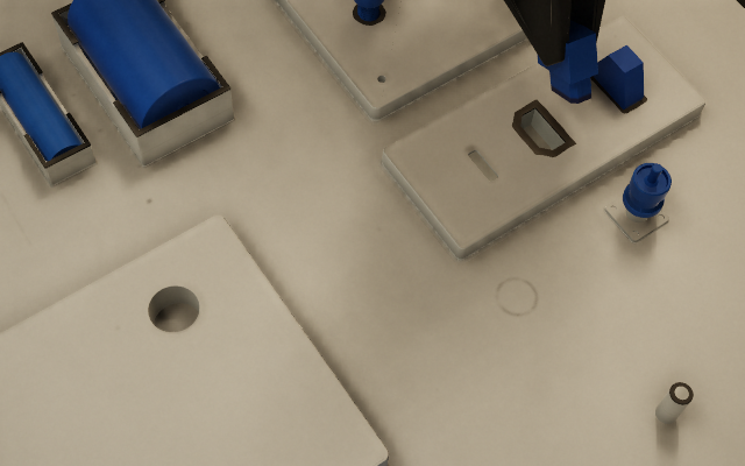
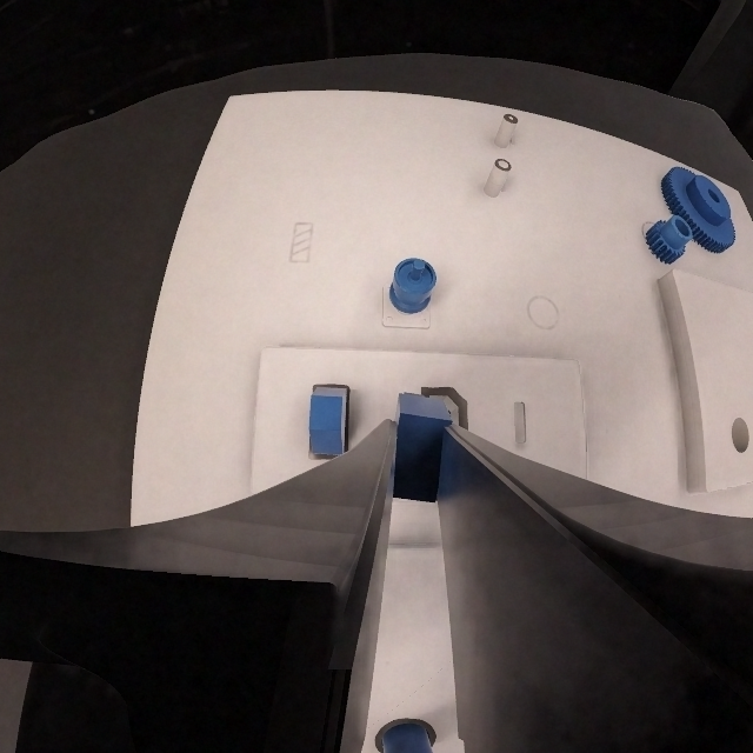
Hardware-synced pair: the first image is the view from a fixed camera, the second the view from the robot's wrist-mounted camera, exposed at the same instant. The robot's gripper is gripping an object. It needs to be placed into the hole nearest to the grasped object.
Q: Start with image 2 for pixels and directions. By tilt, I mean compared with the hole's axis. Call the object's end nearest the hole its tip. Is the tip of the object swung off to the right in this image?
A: Yes.
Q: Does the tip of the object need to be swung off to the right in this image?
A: No.
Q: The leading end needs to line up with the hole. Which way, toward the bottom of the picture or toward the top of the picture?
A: up
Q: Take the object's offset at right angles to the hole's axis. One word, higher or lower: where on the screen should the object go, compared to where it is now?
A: higher
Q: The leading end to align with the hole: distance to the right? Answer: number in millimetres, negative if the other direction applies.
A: +12.4
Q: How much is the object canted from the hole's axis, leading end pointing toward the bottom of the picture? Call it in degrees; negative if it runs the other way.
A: -28
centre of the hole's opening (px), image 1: (540, 130)
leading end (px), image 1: (569, 93)
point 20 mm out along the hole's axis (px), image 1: (549, 99)
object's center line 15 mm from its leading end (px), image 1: (567, 56)
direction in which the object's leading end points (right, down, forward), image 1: [0.17, 0.80, 0.58]
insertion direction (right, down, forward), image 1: [-0.04, 0.48, 0.88]
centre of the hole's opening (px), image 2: (444, 422)
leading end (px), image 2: (412, 421)
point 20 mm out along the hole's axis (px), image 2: (460, 412)
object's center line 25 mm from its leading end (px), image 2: (417, 457)
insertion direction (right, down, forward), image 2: [-0.05, 0.25, 0.97]
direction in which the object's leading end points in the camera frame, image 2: [0.04, -0.22, 0.97]
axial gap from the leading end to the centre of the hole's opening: 12.6 mm
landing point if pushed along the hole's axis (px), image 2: (407, 426)
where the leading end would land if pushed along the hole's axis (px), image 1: (563, 112)
